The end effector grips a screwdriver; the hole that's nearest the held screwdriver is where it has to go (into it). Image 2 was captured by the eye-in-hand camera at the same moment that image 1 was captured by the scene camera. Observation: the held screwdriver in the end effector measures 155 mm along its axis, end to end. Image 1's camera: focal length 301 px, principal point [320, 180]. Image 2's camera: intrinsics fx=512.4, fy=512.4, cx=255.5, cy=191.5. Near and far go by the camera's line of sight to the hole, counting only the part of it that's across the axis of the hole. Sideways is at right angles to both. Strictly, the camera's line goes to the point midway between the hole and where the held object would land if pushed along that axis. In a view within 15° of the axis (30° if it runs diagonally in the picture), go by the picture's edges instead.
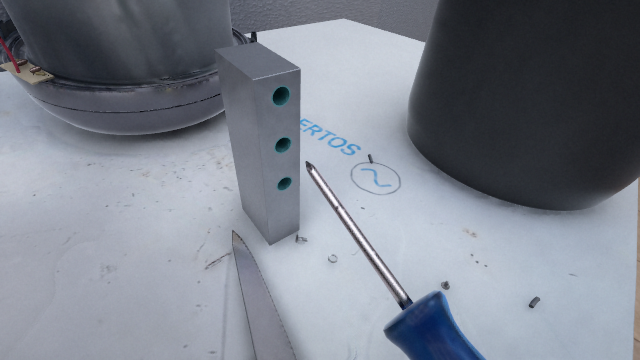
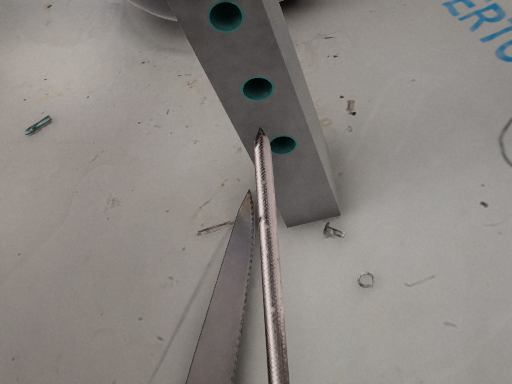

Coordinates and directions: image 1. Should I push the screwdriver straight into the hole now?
Not yet. Swing the screwdriver's back end 11 degrees toward the top of the picture and 8 degrees to the near side, pivoting on its leading end. Shift the screwdriver 0.2 cm toward the bottom of the picture. Then slide it straight in.
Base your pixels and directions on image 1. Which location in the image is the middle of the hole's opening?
[283, 145]
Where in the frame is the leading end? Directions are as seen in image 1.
[306, 161]
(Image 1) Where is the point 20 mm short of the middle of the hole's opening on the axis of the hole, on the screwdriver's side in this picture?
[306, 167]
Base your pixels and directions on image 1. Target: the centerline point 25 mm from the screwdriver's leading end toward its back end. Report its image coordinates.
[336, 204]
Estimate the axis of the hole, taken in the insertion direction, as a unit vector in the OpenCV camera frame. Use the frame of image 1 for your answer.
[-0.60, -0.56, 0.58]
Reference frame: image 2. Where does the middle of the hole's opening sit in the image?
[257, 89]
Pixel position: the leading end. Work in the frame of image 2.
[260, 128]
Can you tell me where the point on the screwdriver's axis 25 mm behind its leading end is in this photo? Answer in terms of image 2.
[266, 213]
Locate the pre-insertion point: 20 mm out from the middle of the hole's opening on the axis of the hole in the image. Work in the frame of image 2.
[261, 137]
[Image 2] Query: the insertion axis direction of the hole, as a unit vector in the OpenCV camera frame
[-0.05, -0.78, 0.63]
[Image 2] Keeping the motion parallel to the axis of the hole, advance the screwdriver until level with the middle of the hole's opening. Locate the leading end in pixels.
[257, 83]
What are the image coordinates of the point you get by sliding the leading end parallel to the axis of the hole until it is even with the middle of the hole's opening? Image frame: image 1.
[283, 141]
